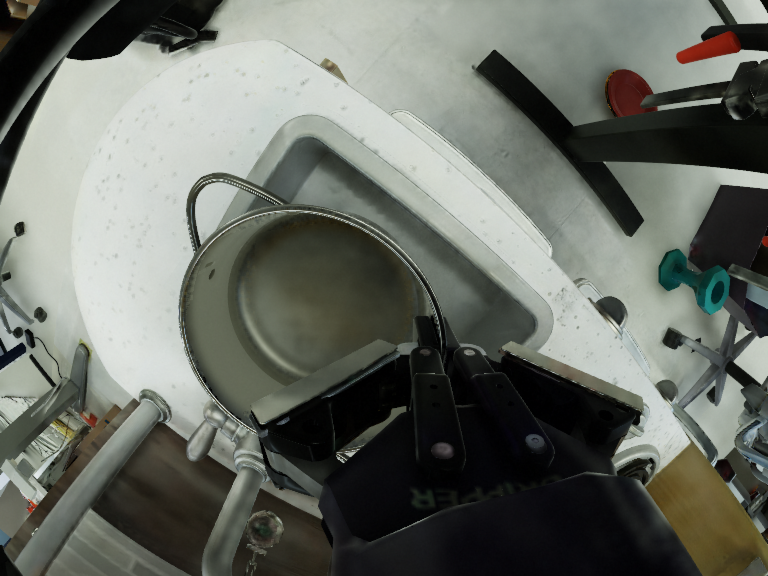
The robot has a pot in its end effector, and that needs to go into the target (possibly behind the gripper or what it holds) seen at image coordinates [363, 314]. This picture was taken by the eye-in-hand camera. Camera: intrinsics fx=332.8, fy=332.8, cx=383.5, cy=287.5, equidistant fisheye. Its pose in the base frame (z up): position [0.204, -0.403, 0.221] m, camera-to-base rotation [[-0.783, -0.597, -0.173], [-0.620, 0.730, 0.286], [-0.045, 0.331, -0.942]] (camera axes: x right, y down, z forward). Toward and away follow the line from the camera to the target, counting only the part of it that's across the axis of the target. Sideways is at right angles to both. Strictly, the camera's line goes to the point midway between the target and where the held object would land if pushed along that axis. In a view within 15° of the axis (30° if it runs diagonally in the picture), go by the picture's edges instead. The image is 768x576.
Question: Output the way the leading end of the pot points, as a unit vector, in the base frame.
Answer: [-0.01, 0.02, -1.00]

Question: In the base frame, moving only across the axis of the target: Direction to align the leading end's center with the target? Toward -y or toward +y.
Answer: +y

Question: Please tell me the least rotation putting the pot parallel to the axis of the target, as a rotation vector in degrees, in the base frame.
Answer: [-1, -1, 0]

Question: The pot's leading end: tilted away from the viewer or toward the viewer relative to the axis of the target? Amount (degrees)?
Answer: away, 2 degrees

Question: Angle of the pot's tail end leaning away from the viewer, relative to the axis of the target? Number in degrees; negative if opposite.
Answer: -2

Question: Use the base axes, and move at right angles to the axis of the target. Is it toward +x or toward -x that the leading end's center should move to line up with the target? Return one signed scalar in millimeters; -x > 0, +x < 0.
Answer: 28.2

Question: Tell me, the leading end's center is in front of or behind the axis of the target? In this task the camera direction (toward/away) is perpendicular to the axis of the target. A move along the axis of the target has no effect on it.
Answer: in front

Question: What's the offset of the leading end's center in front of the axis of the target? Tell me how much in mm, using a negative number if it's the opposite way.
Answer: 13.2
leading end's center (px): x=327, y=304
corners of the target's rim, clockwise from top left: x=302, y=127, x=542, y=325, x=411, y=445, x=198, y=299
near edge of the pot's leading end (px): x=356, y=223
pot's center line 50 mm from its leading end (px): x=306, y=341
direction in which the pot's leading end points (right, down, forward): [0.04, -0.31, 0.95]
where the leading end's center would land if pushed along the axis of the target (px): x=336, y=286
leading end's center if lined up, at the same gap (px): x=358, y=336
